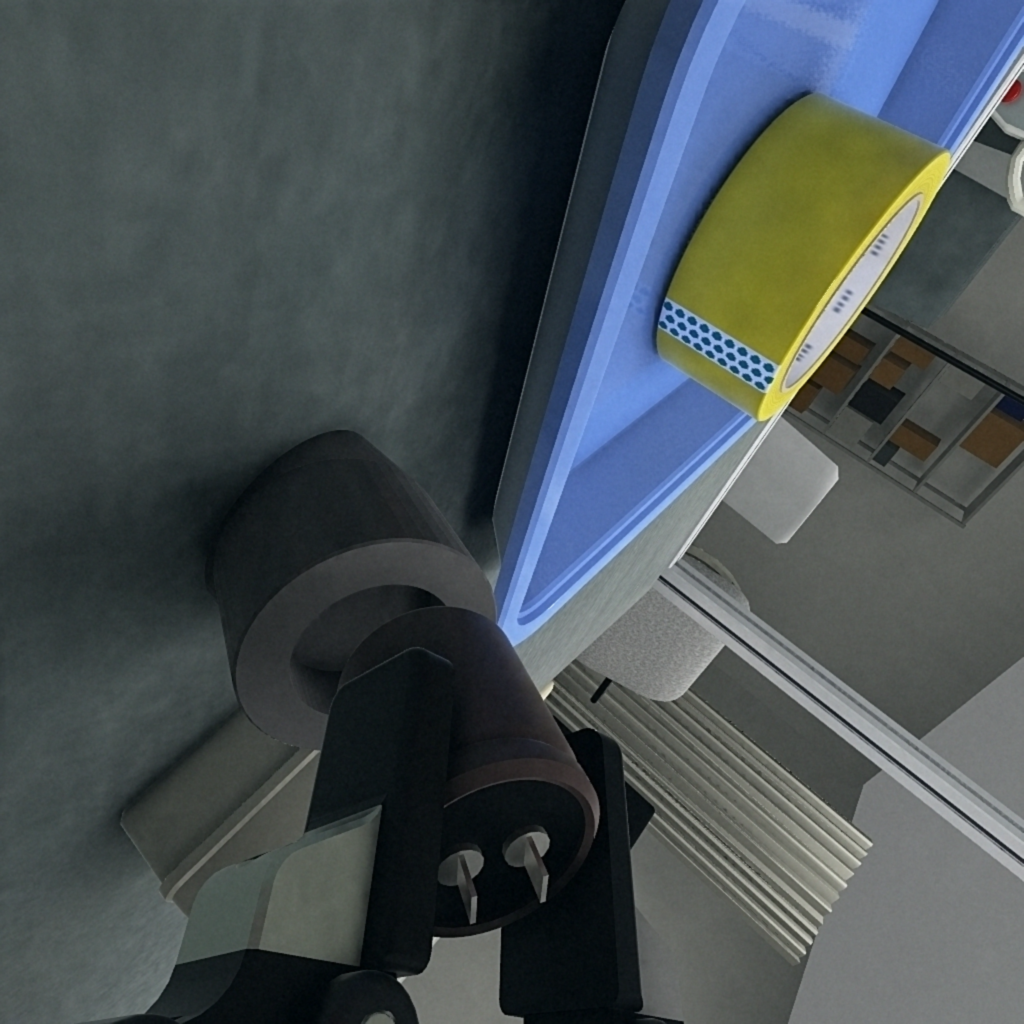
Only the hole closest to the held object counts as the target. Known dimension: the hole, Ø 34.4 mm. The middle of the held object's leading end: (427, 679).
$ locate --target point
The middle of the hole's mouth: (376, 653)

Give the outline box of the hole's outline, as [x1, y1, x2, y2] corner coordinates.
[289, 585, 454, 717]
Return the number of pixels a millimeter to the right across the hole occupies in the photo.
5.0
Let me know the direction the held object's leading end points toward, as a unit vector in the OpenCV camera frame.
[-0.34, -0.43, 0.84]
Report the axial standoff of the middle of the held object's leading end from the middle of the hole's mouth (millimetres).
17.6 mm
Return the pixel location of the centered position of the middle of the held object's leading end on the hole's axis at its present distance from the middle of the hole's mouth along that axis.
(402, 715)
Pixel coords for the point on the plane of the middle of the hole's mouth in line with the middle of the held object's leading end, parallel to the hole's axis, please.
(398, 620)
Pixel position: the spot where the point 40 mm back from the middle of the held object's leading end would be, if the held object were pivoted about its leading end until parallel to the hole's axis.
(524, 873)
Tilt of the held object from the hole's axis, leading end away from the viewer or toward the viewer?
Away
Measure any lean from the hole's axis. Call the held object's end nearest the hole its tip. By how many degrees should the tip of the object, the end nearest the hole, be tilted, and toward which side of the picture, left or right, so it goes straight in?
4.2° to the left
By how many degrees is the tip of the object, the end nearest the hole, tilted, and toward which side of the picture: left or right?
4.2° to the right
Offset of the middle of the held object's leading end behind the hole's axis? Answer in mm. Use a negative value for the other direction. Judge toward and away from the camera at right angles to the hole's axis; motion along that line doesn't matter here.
-5.7
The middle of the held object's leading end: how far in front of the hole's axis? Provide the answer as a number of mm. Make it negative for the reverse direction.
5.7
